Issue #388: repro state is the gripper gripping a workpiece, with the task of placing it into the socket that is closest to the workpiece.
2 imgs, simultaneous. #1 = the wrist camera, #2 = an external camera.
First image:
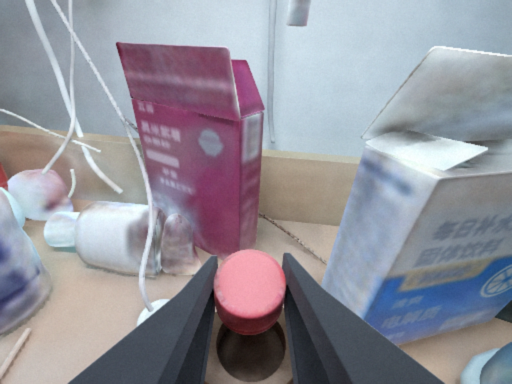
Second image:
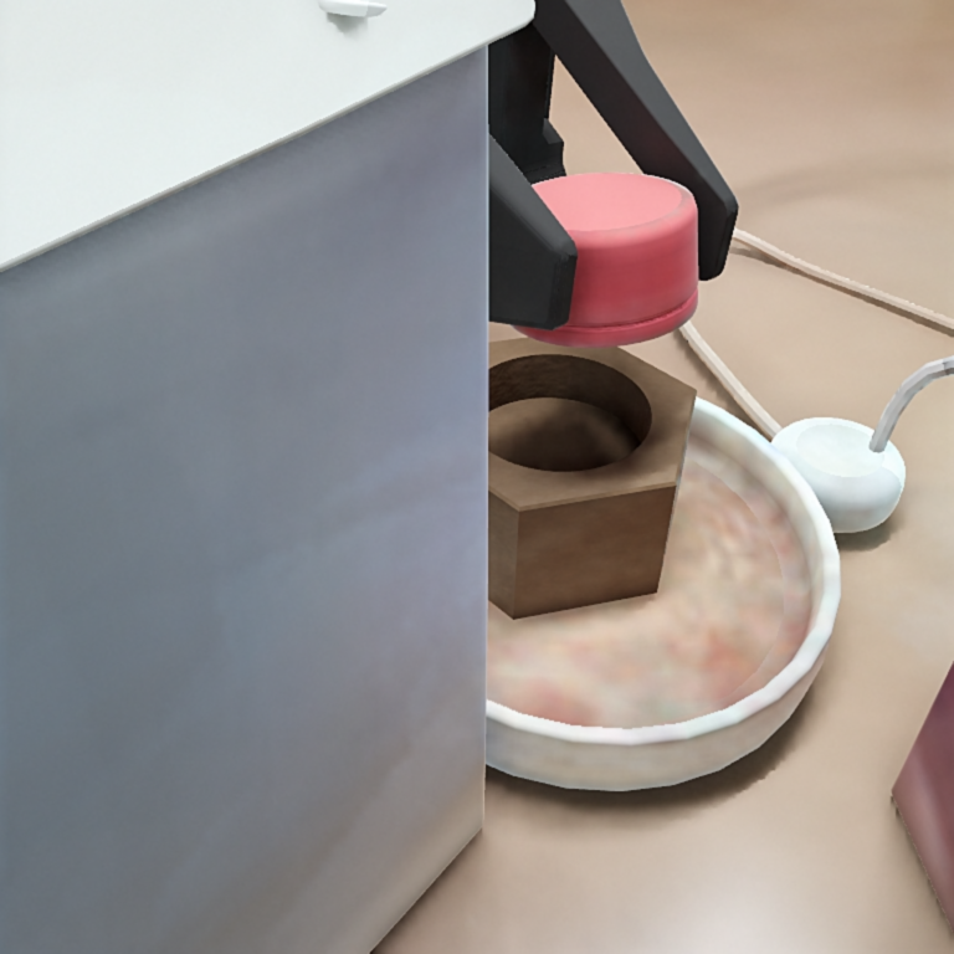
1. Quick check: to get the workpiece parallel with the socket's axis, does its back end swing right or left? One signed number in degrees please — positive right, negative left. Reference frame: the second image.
6
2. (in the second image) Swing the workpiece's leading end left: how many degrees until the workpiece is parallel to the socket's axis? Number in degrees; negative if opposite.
6
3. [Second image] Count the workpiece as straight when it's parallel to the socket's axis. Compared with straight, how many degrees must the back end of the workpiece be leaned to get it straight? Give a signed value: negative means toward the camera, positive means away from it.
-8°
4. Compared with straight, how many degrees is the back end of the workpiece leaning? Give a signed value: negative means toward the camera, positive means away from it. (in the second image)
+8°
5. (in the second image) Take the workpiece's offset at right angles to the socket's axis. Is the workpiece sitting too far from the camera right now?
No
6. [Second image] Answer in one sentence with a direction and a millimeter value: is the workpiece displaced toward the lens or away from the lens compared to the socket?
It is displaced 3.4 mm toward the lens.
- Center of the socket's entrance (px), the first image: (251, 340)
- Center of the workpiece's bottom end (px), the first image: (249, 297)
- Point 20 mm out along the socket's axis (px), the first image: (252, 317)
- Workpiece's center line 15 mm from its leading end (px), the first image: (250, 281)
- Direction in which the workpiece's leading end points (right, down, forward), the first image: [-0.04, 0.76, 0.65]
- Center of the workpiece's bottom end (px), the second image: (599, 305)
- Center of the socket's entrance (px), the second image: (556, 409)
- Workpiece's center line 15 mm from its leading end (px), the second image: (597, 218)
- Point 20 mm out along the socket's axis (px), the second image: (563, 317)
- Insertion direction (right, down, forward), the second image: [-0.01, 0.75, 0.66]
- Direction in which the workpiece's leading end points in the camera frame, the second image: [0.08, 0.83, 0.55]
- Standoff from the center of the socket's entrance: 25.2 mm
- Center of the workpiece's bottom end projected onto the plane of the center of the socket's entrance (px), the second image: (587, 423)
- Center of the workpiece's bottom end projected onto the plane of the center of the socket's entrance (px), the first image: (247, 327)
